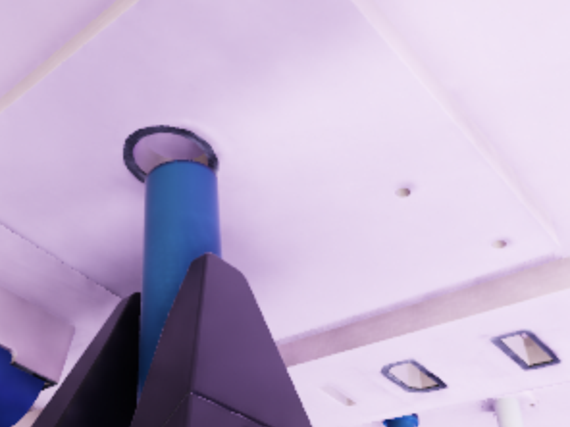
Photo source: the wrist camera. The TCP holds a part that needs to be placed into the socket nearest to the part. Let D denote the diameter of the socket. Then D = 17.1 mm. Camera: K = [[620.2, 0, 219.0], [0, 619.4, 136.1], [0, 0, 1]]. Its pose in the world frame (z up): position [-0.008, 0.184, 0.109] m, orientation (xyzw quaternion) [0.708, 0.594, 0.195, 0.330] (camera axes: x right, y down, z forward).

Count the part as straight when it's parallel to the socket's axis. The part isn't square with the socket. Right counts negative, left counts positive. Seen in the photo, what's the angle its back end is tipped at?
-10.1°
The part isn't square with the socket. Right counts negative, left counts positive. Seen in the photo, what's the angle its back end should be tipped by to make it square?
10.1°
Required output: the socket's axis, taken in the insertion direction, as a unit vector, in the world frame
[0.00, 0.00, -1.00]
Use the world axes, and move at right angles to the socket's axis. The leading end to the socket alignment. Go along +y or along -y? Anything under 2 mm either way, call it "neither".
-y
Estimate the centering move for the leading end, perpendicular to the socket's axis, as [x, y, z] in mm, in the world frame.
[-1.3, -3.2, 0.0]
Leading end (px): (181, 181)
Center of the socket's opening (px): (170, 160)
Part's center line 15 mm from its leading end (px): (182, 239)
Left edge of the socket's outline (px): (132, 152)
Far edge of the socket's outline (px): (165, 184)
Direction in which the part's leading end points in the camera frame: [-0.05, -0.74, 0.67]
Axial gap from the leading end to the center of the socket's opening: 5 mm
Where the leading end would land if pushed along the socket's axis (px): (185, 163)
